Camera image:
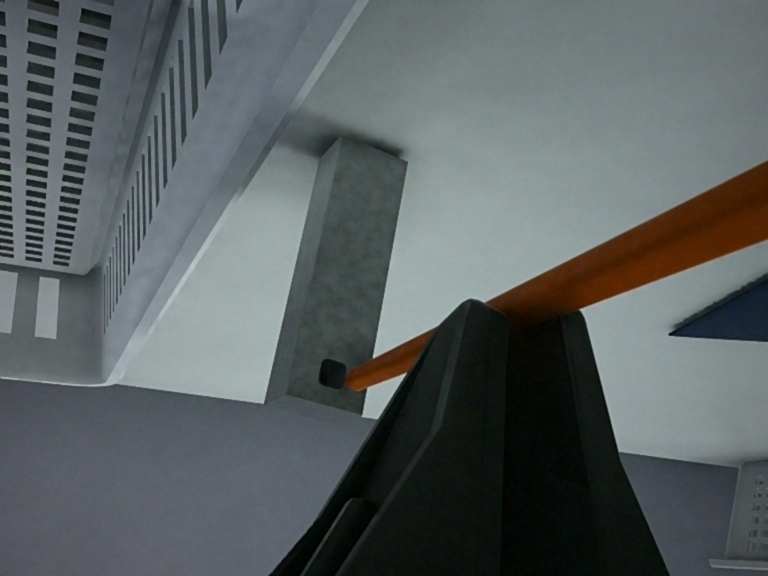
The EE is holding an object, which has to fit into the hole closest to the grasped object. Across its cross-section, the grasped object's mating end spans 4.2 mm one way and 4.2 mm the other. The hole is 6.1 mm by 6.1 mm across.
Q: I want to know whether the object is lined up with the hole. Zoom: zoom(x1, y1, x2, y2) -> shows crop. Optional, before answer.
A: zoom(290, 340, 420, 470)
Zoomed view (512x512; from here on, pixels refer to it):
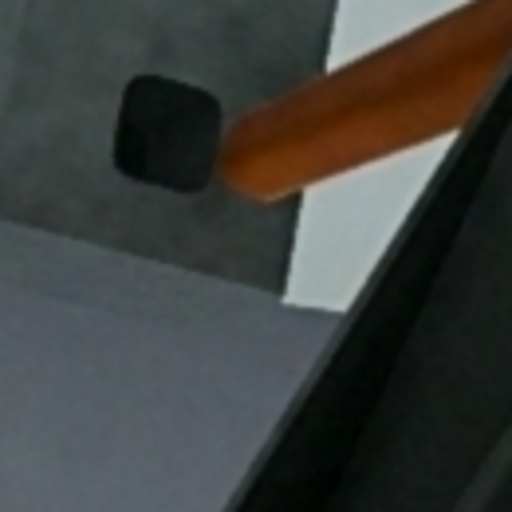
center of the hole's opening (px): (167, 133)
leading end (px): (250, 160)
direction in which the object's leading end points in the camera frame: [-0.44, 0.28, 0.85]
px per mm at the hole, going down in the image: 18.1
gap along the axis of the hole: 0.0043 m
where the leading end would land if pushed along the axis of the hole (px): (219, 172)
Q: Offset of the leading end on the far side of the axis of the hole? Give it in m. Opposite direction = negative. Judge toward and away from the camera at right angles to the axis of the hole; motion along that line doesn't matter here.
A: 0.0020
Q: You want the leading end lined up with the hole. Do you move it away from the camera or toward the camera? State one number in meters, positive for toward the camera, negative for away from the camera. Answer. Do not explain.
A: 0.0020
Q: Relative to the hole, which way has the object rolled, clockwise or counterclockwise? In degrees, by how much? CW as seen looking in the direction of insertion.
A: clockwise, 14°
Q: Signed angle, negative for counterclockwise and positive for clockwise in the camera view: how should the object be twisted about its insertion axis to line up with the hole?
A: -14°
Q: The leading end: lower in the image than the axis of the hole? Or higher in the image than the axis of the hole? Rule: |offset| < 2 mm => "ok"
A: lower
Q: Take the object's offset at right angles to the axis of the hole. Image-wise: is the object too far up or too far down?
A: Too far down
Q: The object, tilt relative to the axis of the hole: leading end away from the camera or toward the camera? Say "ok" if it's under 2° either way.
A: ok
